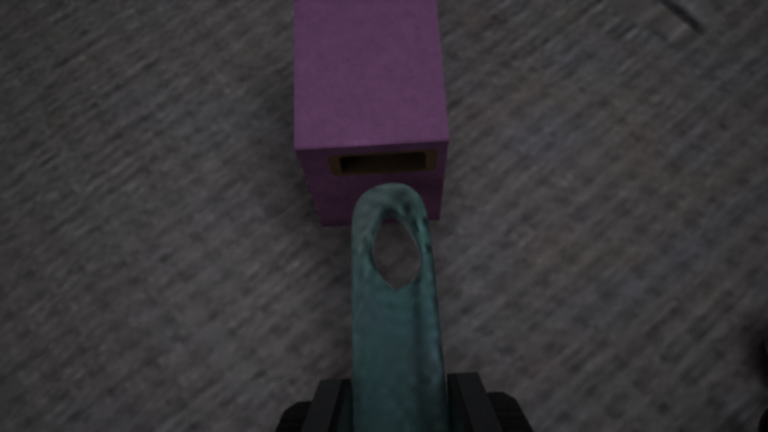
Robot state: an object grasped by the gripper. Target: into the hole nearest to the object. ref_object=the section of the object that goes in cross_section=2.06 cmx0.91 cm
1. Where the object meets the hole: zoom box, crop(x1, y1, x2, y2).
crop(130, 42, 520, 432)
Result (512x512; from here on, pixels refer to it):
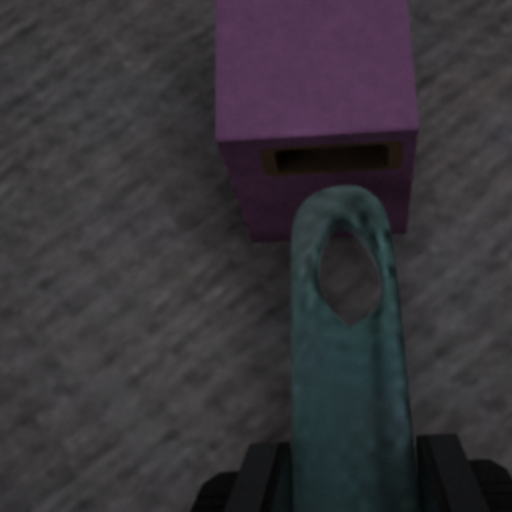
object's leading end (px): [340, 190]
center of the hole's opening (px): [332, 159]
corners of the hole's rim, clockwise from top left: [273, 151], [389, 144], [388, 166], [278, 173]
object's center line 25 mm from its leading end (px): [348, 319]
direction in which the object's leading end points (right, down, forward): [-0.05, -0.96, 0.26]
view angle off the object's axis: 72.4°
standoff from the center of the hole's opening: 5 mm
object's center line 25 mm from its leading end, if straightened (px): [347, 316]
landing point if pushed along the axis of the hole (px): [339, 164]
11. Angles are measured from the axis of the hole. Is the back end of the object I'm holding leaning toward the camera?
No.
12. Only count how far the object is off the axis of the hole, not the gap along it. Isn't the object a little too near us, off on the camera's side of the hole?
No
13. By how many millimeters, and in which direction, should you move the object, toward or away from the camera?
3 mm toward the camera
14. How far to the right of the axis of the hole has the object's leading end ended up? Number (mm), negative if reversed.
+1
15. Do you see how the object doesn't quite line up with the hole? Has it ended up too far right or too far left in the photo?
It's ended up too far right.
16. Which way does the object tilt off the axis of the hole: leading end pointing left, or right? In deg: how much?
0.0°
